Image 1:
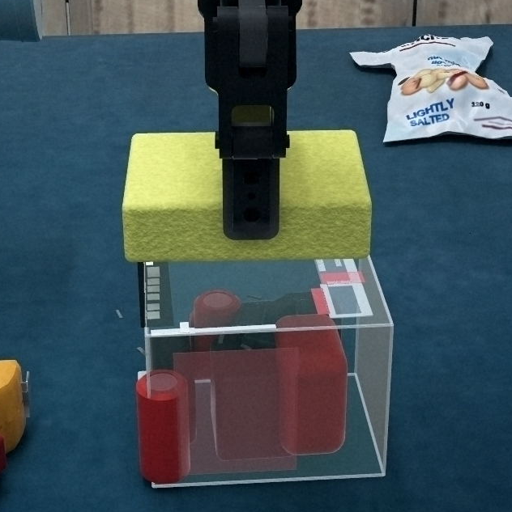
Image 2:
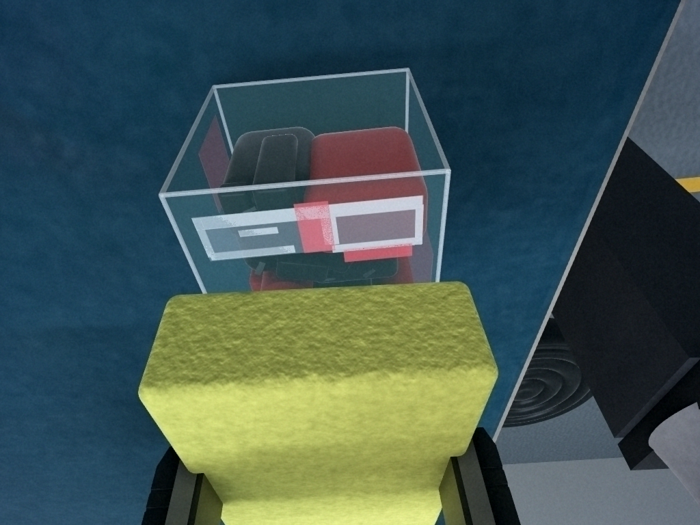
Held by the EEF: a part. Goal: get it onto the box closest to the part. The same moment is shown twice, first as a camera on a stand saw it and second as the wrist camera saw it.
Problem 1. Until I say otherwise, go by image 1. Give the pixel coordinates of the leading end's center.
(245, 221)
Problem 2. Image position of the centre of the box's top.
(258, 280)
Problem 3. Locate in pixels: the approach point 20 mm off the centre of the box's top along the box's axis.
(258, 239)
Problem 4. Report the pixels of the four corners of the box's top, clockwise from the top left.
(136, 242), (363, 232), (395, 323), (138, 335)
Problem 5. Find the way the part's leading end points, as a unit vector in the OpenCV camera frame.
[0.02, 0.88, 0.48]
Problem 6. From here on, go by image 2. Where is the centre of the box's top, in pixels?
(324, 308)
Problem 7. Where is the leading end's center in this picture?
(328, 392)
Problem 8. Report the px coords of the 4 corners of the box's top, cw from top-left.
(154, 194), (453, 169), (430, 379), (246, 393)
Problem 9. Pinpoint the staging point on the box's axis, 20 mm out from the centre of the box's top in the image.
(324, 356)
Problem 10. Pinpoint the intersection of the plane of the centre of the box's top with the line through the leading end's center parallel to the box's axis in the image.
(327, 318)
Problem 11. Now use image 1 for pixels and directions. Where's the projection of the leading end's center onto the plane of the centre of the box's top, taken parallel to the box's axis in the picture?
(246, 281)
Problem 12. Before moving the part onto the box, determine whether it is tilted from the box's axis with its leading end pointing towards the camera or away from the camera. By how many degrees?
1 degree away
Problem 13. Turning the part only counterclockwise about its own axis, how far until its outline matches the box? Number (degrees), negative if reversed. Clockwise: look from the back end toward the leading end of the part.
4
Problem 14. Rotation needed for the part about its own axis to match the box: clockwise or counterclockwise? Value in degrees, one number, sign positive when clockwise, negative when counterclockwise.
-4
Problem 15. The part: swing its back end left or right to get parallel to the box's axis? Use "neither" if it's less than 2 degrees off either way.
neither
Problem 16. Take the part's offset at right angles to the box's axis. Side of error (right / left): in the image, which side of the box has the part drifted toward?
Left
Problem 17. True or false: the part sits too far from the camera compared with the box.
False
